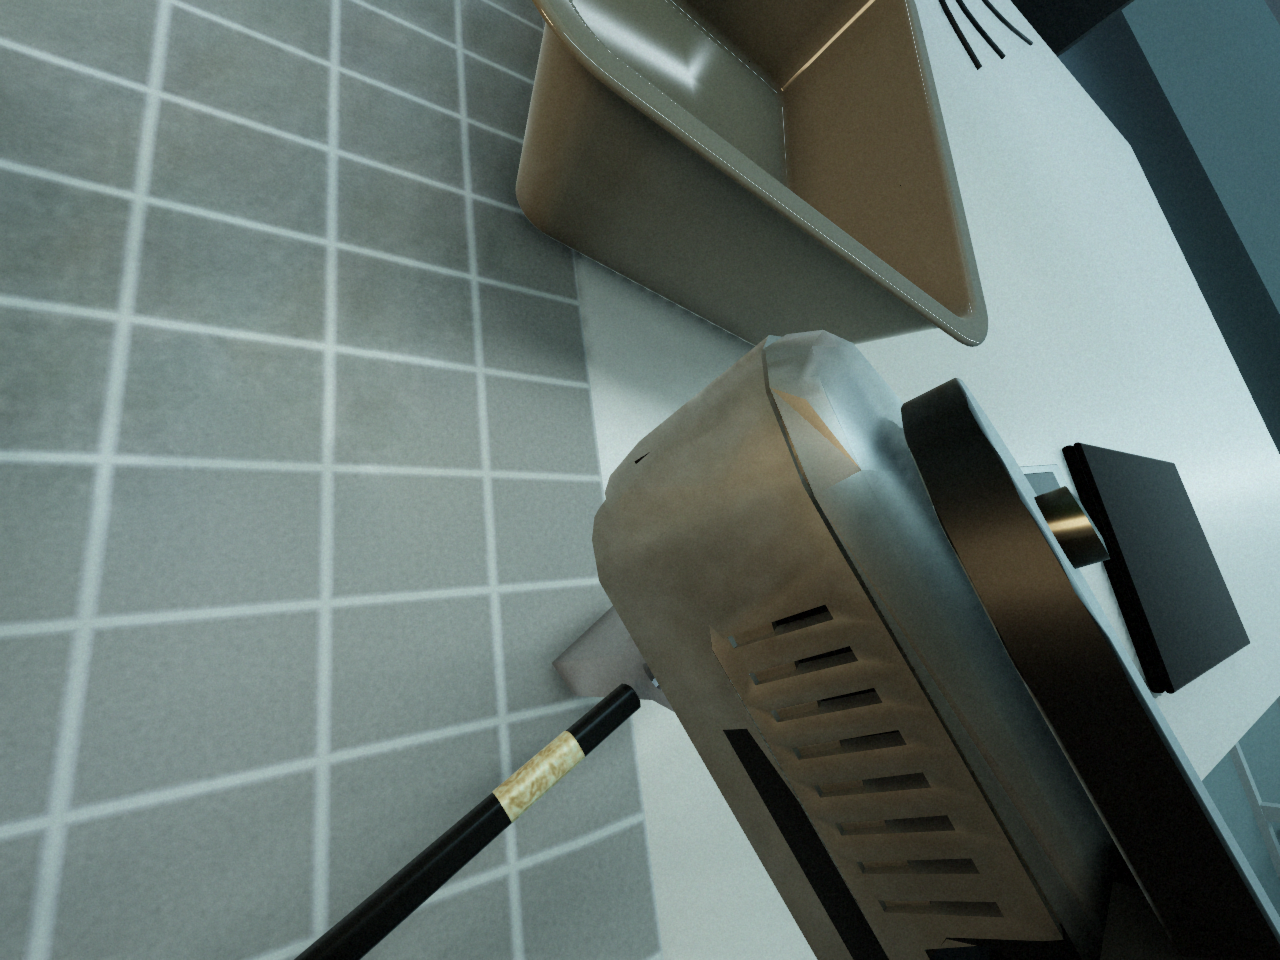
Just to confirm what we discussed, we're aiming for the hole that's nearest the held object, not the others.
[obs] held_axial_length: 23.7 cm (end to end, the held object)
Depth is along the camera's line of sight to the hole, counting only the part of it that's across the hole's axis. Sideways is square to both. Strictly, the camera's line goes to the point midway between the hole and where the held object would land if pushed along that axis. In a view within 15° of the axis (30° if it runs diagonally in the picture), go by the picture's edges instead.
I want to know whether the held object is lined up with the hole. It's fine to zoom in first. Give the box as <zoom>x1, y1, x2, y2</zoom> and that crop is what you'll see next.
<zoom>540, 620, 730, 810</zoom>
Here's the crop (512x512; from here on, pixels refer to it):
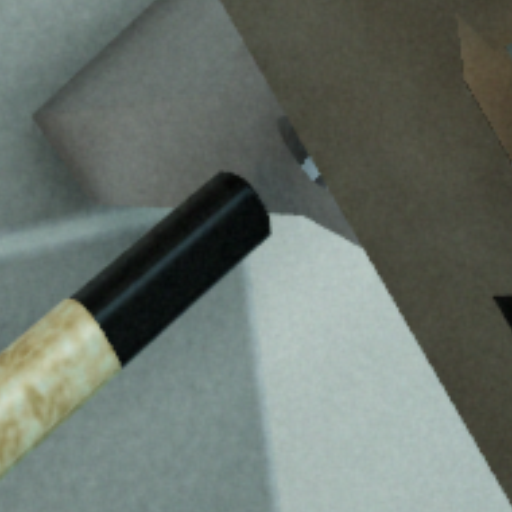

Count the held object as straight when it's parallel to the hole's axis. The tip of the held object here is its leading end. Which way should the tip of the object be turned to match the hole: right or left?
Left

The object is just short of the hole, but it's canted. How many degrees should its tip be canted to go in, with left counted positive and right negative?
+7°

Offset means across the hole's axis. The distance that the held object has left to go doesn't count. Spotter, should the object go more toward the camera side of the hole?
Yes

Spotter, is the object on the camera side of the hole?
No

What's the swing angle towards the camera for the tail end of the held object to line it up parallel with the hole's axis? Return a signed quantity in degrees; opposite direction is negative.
5

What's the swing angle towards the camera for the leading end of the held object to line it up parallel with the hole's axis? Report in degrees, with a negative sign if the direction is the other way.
-5
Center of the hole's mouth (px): (321, 155)
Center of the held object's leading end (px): (249, 198)
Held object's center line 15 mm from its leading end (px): (127, 304)
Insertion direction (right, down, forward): [0.63, -0.47, 0.62]
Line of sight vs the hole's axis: 64°
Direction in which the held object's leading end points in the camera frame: [0.73, -0.44, 0.51]
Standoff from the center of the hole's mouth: 4.3 mm
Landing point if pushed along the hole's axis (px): (276, 167)
